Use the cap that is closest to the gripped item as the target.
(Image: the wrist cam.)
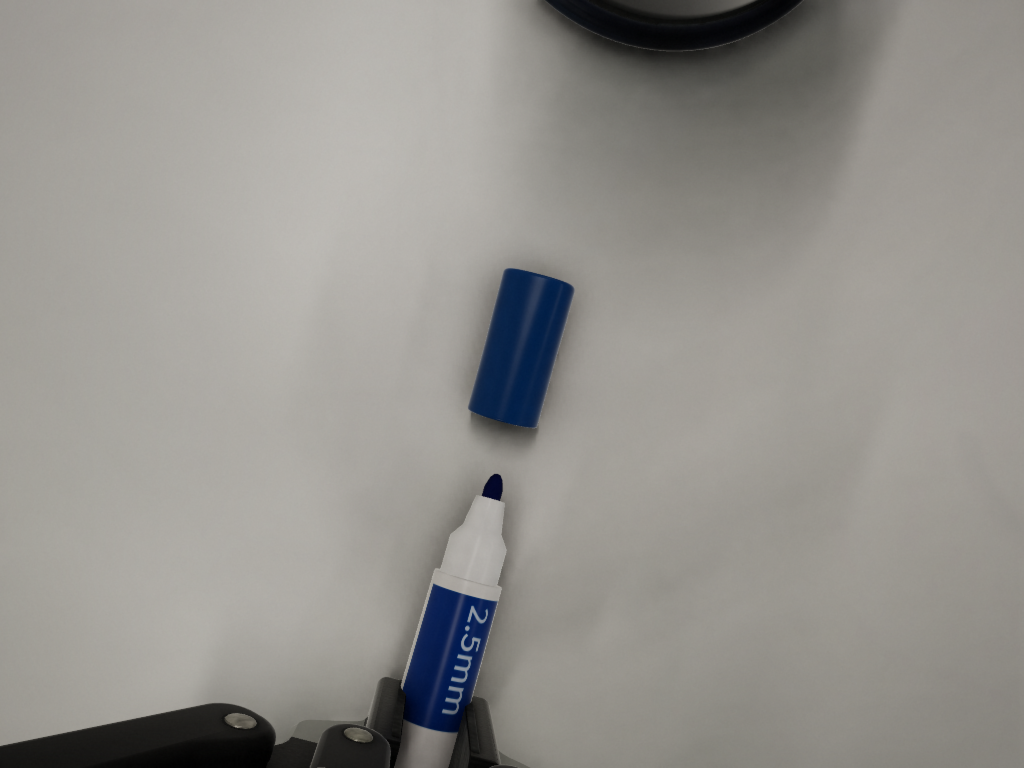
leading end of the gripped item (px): [497, 473]
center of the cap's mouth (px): [502, 418]
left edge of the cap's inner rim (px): [472, 410]
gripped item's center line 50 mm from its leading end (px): [434, 697]
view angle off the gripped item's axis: 86°
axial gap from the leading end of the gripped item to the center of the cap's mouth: 12.9 mm
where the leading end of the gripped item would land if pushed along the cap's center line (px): [512, 419]
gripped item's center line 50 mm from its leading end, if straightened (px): [441, 679]

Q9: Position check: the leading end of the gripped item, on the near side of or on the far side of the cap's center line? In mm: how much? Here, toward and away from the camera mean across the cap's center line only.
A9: Hard to tell from this view: probably between 2.0 mm to the far side and 12.0 mm to the far side. I'd look again from closer, or from another side.

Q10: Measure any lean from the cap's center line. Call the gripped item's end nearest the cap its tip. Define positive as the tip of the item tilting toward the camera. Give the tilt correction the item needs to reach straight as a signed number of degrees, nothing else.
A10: 14

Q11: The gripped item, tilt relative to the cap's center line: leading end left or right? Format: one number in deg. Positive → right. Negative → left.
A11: 1
